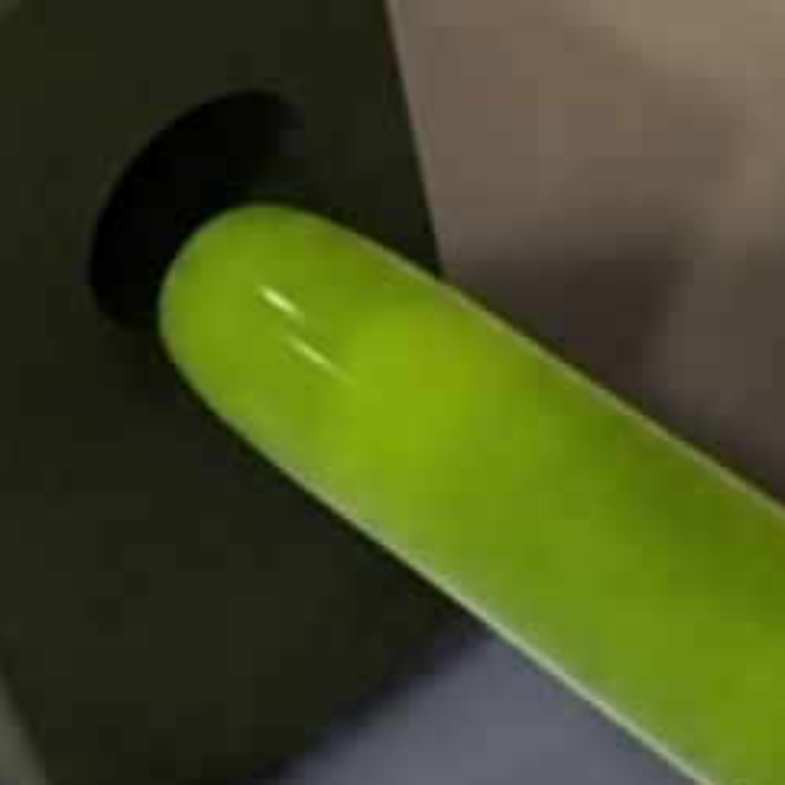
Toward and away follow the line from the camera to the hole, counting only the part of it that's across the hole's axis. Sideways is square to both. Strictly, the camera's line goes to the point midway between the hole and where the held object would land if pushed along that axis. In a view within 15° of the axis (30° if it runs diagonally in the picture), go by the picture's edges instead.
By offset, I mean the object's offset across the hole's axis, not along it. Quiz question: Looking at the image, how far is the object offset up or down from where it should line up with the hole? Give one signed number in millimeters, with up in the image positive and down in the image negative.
-1.9 mm

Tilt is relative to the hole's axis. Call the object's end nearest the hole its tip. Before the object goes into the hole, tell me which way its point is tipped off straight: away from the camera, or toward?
Toward

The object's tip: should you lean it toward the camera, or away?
away

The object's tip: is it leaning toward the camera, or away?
toward

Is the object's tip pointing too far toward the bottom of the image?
Yes

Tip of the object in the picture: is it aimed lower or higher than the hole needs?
lower

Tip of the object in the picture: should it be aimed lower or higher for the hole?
higher

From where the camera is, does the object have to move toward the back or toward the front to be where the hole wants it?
front

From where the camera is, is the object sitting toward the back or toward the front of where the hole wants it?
back
